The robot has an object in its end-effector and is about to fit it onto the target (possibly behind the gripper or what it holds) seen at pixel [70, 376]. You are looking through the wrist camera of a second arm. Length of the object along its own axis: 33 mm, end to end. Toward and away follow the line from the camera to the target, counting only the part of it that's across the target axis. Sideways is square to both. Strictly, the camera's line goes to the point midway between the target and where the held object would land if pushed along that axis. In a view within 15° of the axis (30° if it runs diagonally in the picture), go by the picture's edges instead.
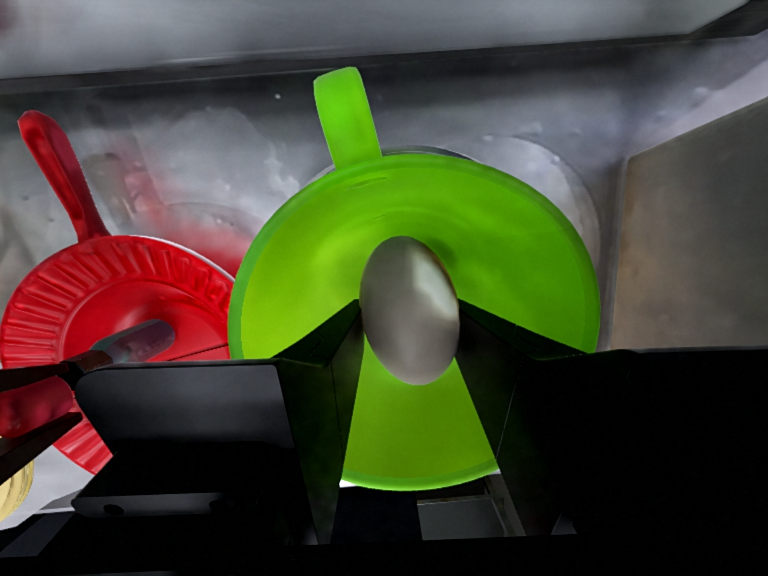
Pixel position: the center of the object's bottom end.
[57, 394]
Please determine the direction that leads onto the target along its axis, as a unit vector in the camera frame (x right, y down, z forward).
[-0.02, -0.19, 0.98]
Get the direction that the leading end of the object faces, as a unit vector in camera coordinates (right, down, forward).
[0.18, -0.15, 0.97]
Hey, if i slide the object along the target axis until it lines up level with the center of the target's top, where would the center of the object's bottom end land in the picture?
[71, 386]
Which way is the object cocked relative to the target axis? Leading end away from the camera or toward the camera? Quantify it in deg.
toward, 10 degrees
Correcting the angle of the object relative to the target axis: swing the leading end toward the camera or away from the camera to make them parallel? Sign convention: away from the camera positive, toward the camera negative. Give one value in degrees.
10
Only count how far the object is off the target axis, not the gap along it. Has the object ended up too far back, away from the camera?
Yes
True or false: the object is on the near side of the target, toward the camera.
False
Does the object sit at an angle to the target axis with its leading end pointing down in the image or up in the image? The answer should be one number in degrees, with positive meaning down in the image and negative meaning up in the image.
7
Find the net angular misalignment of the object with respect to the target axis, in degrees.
12 degrees
